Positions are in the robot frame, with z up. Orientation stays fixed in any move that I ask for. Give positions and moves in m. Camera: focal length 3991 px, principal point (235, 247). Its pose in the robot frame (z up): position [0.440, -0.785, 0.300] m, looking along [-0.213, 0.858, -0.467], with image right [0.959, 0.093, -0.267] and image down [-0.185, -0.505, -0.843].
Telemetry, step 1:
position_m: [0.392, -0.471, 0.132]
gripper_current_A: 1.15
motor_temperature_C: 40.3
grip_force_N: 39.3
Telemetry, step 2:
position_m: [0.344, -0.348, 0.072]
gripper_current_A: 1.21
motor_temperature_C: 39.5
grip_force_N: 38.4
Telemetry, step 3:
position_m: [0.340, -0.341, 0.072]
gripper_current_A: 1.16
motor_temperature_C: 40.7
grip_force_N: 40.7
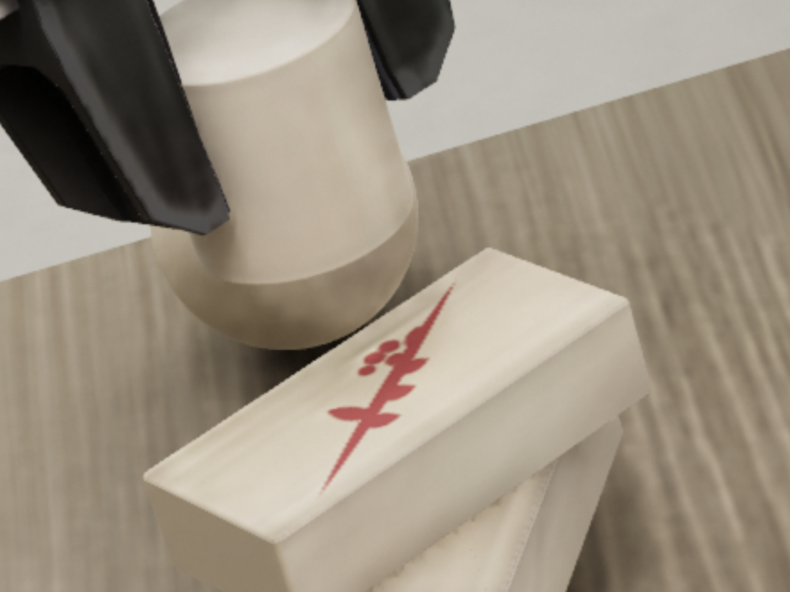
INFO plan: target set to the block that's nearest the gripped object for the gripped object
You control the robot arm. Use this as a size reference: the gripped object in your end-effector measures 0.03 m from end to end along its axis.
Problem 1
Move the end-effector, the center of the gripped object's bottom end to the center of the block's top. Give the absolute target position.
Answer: [0.346, -0.350, 0.052]
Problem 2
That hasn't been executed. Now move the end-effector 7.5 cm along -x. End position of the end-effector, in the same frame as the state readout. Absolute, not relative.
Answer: [0.265, -0.341, 0.072]
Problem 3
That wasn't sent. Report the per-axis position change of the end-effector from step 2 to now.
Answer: [-0.004, 0.007, 0.000]
